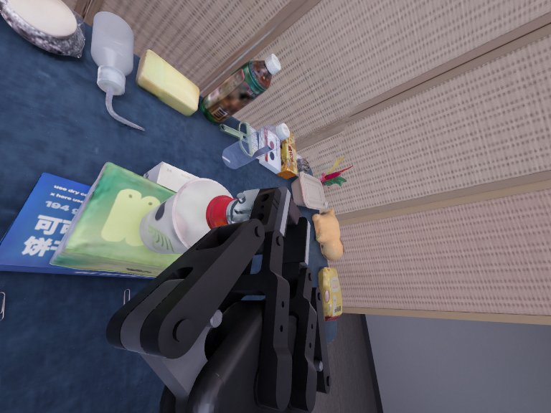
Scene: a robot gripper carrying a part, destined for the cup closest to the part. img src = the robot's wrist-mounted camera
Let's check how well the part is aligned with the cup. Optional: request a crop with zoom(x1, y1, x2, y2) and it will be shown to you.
zoom(100, 80, 300, 280)
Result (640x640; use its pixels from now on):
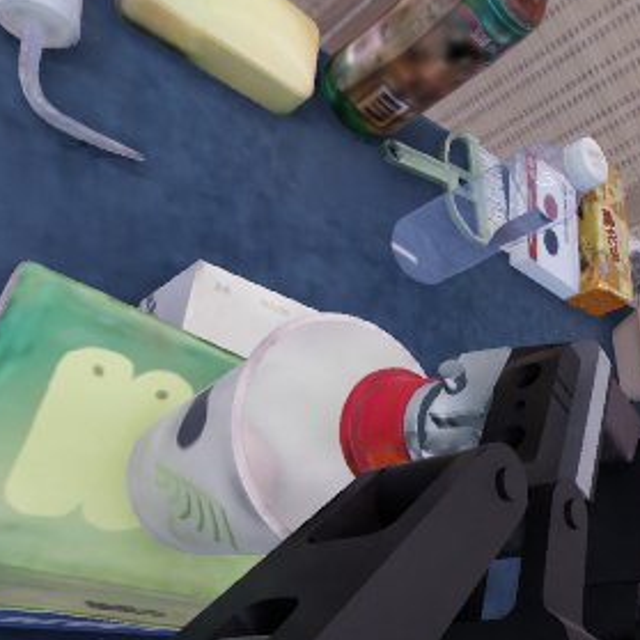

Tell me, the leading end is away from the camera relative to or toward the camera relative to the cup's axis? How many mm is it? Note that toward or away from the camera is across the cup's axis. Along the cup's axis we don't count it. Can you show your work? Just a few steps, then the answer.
Leading end at [388, 432], cup at [357, 435]
Gap along the axis ≈ 7.4 mm
Pushed straight in, it lands at [372, 437]
Its miss has a component of 14.0 px away from the camera
Scale that way ≈ 2.74 px/mm
Offset = 14.0 / 2.74 = 5.1 mm
Answer: 5.1 mm away

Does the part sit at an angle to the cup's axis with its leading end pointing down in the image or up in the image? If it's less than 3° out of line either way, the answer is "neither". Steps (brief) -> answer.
Leading end at [388, 432]
50 mm back along its center line: [526, 423]
If it were straight, that would be at [520, 391]
The difference has a component of 31.4 px down in the image
At about 4.03 px/mm, that's 31.4 / 4.03 = 7.8 mm
Its rear end leans asin(7.8 / 50) = 9° that way, so its leading end points up in the image
Answer: up

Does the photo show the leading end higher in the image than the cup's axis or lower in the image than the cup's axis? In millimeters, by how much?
1.8 mm lower
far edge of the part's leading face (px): [432, 418]
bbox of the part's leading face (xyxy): [336, 369, 434, 496]
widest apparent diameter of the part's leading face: 126 px
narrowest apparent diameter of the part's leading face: 98 px
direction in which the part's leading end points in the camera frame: [-0.83, 0.07, 0.56]
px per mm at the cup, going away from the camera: 2.8
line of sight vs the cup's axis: 39°
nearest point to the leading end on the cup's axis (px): [373, 430]
